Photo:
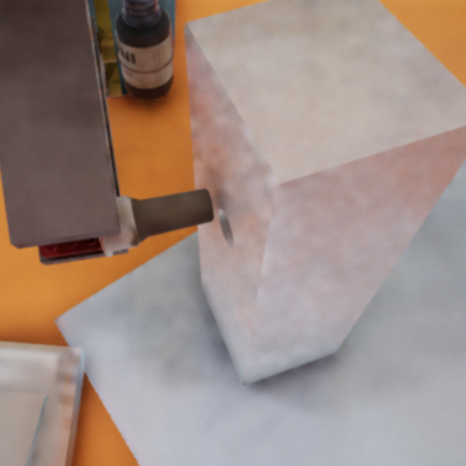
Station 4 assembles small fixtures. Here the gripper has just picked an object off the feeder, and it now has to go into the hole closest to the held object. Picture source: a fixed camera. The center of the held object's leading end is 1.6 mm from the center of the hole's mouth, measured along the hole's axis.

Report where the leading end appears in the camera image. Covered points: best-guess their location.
(210, 204)
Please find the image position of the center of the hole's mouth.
(226, 228)
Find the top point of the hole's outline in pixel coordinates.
(219, 208)
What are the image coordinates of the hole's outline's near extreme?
(231, 228)
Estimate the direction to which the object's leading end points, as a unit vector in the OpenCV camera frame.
[0.98, -0.20, 0.01]
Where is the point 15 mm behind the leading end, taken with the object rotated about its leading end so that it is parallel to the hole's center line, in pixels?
(152, 223)
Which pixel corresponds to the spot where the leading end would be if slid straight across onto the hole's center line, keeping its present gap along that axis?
(219, 231)
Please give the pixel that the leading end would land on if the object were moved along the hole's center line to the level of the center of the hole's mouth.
(217, 202)
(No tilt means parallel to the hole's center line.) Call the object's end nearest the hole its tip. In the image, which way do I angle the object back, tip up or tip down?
Tip up
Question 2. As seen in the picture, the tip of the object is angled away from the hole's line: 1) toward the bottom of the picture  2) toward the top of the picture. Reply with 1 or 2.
1
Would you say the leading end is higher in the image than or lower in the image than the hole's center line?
Higher
